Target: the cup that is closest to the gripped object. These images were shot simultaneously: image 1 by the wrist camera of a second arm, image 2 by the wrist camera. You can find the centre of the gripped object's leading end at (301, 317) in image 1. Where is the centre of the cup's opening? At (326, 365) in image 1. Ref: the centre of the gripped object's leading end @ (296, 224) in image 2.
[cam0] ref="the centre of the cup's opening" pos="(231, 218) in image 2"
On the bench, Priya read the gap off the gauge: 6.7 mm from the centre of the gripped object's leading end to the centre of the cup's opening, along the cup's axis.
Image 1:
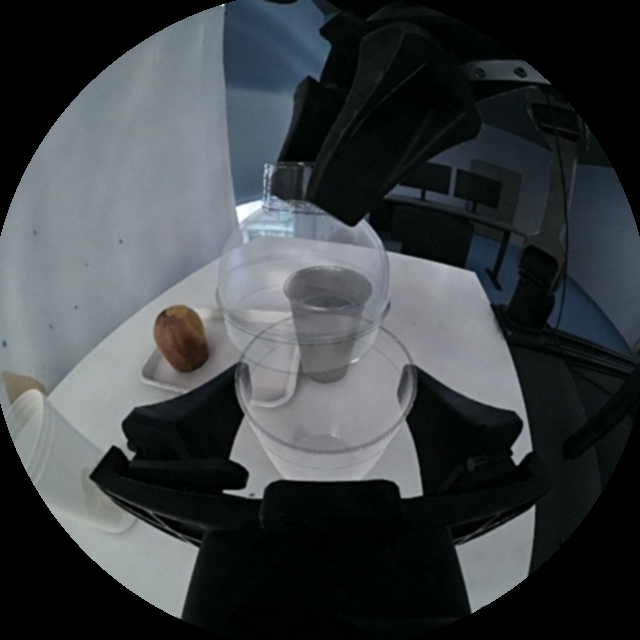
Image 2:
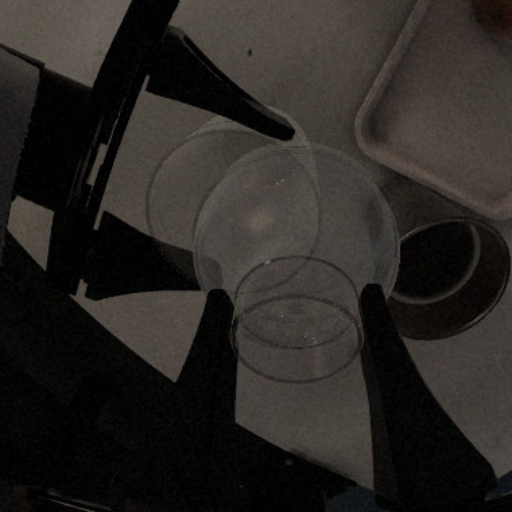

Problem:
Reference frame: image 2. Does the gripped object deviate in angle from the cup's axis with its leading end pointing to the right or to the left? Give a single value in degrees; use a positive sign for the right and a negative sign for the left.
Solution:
-2
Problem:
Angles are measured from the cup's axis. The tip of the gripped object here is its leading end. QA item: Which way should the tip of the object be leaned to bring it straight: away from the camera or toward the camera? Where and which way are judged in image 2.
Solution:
The tip should be leaned 6° away from the camera.
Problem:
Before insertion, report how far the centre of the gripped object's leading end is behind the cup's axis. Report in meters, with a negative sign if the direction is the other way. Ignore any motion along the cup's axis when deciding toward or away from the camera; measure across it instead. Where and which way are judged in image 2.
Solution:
-0.0073
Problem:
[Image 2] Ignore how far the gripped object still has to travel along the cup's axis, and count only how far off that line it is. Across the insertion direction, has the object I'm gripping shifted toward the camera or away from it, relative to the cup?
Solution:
It has shifted toward the camera.
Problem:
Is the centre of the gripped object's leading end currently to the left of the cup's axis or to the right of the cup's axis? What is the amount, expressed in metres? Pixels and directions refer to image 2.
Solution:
0.0301 m right
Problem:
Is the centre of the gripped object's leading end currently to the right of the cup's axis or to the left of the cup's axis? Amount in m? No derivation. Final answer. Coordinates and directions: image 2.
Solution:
0.0301 m right
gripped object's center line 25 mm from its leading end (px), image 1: (304, 274)
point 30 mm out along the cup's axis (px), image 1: (328, 312)
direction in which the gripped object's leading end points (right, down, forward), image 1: [-0.09, 0.82, 0.57]
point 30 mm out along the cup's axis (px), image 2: (219, 245)
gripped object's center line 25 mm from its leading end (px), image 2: (296, 254)
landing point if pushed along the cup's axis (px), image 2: (296, 218)
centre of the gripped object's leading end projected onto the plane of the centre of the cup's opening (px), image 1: (302, 327)
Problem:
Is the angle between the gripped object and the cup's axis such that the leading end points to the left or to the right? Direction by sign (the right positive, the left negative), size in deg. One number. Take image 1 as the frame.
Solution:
-5
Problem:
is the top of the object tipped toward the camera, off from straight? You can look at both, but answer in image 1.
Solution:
no
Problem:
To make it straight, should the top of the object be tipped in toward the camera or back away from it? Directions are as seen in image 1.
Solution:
It should be tipped 2 degrees in toward the camera.
